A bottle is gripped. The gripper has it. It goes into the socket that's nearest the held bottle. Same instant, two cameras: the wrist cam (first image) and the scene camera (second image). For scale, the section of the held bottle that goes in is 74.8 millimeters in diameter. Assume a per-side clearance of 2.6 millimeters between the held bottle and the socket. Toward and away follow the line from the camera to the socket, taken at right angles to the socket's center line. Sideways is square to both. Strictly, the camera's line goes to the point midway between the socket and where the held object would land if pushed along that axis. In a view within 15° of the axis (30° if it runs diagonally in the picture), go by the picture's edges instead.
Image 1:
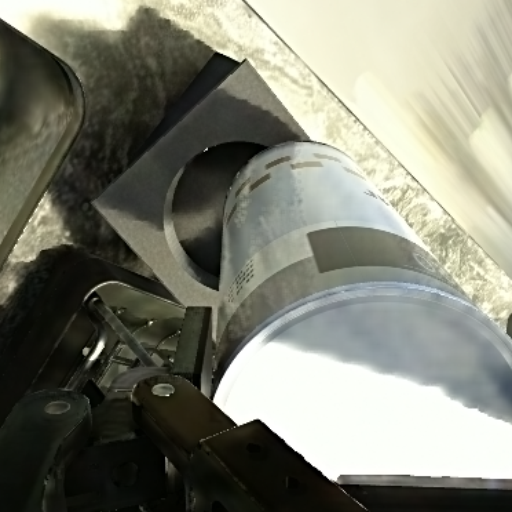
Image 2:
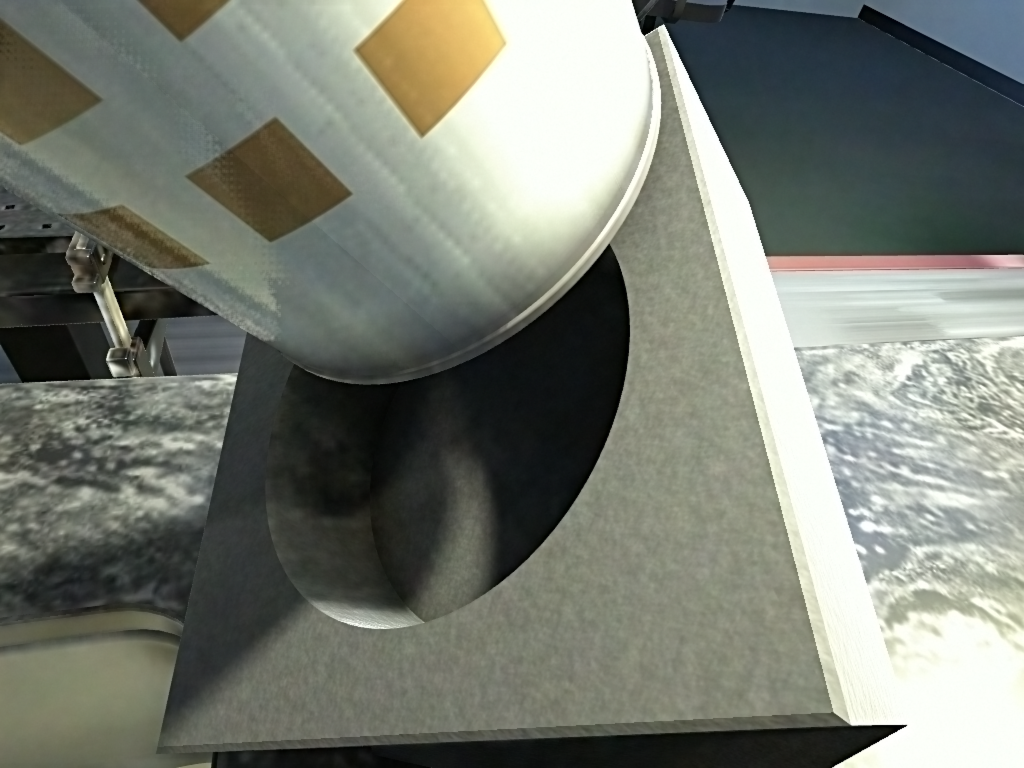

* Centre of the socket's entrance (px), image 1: (239, 220)
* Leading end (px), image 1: (298, 217)
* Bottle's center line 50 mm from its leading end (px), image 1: (309, 251)
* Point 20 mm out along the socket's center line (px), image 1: (236, 226)
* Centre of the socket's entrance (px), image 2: (416, 382)
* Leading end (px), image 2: (430, 172)
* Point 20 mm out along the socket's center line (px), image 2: (327, 329)
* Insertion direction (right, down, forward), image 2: [0.56, 0.39, 0.73]
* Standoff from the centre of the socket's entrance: 16.9 mm
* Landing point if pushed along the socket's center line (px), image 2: (491, 232)
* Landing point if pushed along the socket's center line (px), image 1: (297, 213)
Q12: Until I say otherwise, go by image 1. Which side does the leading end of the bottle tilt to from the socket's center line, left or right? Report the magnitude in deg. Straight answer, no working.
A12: Left, 3°
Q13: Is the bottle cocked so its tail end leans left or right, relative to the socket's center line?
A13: Right
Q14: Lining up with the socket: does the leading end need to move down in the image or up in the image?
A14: Down
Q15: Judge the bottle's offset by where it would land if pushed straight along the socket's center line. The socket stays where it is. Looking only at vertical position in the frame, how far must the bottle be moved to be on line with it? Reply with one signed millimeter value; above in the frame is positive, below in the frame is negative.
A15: -4.2 mm
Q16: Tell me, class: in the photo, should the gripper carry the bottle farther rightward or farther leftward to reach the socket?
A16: It should carry it farther leftward.
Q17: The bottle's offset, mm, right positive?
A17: 30.3 mm
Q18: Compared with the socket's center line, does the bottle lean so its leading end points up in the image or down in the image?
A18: Up
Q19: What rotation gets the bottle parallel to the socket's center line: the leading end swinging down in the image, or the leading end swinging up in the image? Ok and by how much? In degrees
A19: Down, 8°
